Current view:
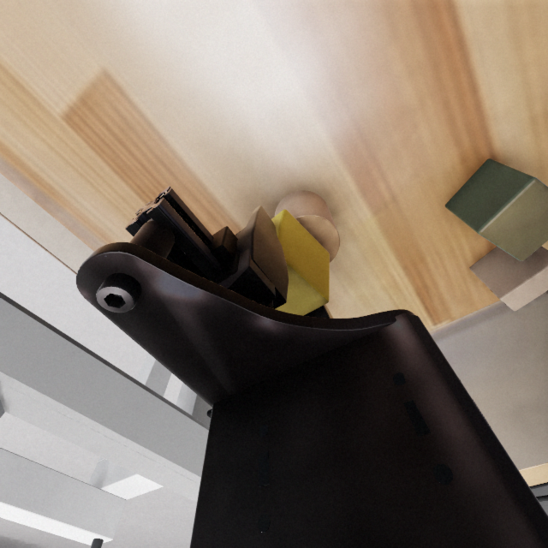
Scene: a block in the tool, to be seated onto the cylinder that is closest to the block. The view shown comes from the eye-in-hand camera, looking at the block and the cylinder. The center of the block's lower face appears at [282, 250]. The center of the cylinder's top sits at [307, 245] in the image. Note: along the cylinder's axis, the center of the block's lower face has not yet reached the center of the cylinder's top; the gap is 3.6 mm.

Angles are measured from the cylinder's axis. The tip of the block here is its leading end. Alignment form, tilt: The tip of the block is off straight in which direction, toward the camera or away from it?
The tip is off straight by 4.4° toward the camera.

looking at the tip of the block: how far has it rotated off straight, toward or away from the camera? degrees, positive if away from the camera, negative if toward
-4.4°
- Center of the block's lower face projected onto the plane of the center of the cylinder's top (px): [282, 245]
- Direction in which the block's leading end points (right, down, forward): [0.14, -0.64, 0.75]

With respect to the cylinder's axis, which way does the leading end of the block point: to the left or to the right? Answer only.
Right
